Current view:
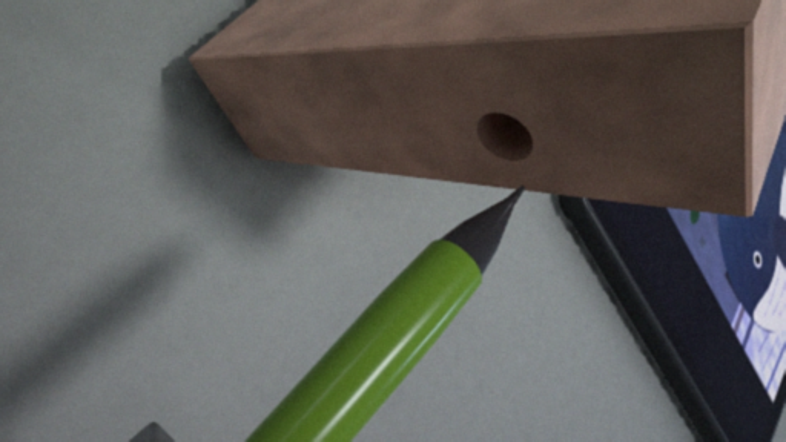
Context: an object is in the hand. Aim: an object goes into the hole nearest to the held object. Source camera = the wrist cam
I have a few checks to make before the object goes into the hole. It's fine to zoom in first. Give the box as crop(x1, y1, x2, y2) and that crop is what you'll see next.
crop(330, 70, 680, 420)
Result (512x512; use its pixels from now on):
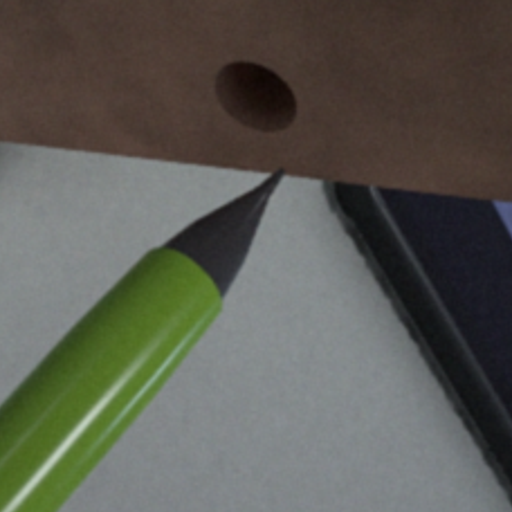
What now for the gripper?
Swing the object's tail end 8° right, pivoting on its leading end. Shift the object 7.1 mm left and 1.9 mm away from the camera. Then push it straight in.
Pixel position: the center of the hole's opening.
(254, 97)
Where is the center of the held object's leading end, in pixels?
(282, 170)
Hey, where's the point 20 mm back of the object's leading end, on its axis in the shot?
(176, 290)
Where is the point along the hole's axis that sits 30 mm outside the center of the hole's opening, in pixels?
(125, 287)
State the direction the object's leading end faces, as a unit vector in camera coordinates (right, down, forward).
[0.63, -0.62, 0.48]
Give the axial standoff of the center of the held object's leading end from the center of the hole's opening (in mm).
8.5
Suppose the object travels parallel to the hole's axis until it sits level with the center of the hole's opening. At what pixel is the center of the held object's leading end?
(313, 120)
